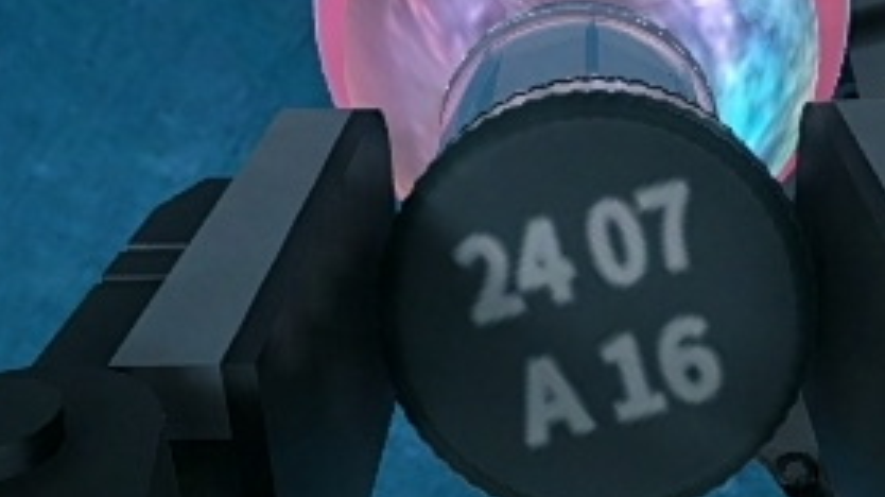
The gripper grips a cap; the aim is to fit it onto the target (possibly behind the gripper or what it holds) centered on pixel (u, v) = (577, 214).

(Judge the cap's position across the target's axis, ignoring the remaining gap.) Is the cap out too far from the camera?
Yes

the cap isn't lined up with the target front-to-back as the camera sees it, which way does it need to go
forward, toward the camera

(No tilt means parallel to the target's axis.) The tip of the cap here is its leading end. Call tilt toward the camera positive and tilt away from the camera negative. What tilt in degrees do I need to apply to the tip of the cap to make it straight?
+18°

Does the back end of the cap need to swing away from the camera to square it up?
Yes

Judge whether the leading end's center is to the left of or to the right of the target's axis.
Right

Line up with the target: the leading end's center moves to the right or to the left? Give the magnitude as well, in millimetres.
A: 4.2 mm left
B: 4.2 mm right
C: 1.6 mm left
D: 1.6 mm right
C
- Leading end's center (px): [596, 267]
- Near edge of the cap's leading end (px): [597, 74]
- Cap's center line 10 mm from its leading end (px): [597, 291]
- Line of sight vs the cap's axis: 10°
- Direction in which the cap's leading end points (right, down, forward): [-0.02, -0.15, 0.99]
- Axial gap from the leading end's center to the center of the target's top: 5.6 mm
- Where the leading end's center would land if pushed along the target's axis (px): [596, 236]
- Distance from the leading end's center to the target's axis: 2.6 mm
